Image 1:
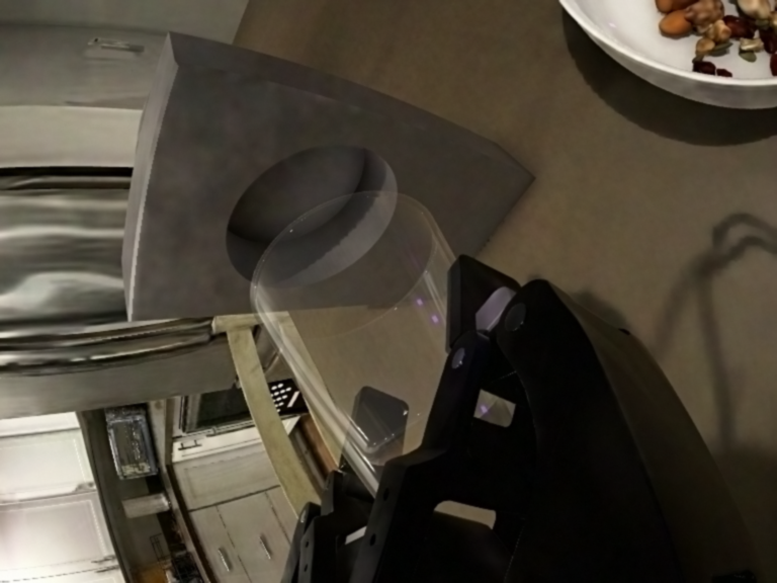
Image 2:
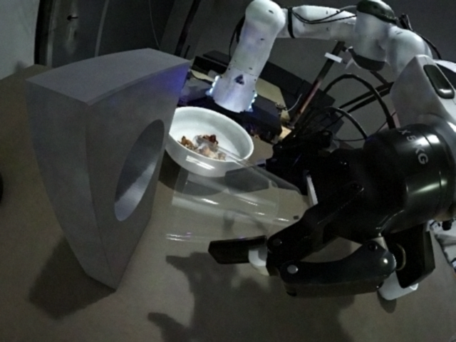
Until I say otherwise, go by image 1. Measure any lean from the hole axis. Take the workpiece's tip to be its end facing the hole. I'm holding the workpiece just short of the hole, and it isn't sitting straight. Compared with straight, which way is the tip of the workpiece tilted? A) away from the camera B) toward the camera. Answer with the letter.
A
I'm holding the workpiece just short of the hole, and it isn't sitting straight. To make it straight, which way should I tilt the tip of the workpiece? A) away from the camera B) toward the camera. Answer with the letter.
B
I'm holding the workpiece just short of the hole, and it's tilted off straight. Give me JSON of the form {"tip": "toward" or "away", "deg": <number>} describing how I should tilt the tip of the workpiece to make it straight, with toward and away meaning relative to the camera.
{"tip": "toward", "deg": 5}
